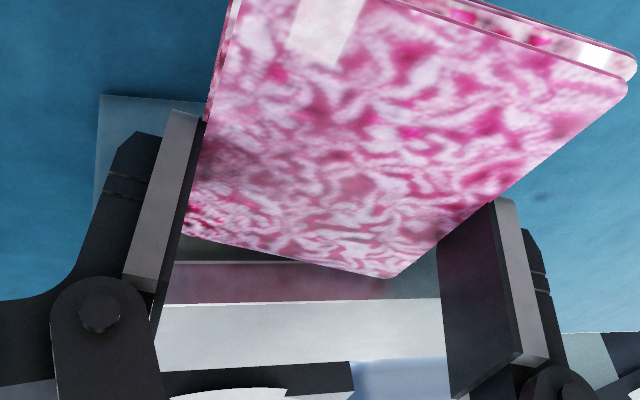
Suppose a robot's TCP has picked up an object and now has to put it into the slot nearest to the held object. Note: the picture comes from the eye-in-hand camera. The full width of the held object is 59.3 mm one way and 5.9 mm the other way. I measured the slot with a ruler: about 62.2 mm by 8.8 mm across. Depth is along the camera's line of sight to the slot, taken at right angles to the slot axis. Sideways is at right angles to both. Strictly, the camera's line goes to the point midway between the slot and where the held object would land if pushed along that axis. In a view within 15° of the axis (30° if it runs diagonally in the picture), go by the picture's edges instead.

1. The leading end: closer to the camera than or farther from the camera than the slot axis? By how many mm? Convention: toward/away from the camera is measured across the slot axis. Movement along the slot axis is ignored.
Closer, 2 mm

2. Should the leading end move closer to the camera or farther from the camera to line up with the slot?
Farther

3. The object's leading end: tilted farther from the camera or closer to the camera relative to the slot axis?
Farther

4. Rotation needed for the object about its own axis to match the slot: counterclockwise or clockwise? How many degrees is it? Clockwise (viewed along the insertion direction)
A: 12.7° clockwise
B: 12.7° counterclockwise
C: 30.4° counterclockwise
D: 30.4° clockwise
B

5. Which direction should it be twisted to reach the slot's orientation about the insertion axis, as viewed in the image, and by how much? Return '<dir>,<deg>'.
counterclockwise,12.7

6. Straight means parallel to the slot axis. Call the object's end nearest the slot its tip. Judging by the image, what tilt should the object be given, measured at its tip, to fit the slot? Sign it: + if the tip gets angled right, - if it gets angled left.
3.9°

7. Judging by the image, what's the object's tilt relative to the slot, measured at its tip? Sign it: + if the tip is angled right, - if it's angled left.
-3.9°

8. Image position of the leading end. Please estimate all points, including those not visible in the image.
[289, 247]

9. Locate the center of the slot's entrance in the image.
[289, 245]

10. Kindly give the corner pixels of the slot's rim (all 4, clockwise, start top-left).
[168, 229], [392, 233], [399, 260], [168, 260]

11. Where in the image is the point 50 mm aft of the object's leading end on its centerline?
[358, 149]

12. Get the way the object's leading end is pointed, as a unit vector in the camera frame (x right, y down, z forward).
[-0.30, 0.44, 0.85]

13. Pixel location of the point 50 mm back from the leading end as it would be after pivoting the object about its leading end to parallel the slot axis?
[352, 120]

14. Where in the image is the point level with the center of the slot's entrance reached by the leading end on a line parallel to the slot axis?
[288, 251]

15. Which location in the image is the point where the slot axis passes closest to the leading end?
[291, 242]

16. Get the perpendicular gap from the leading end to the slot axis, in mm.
2 mm
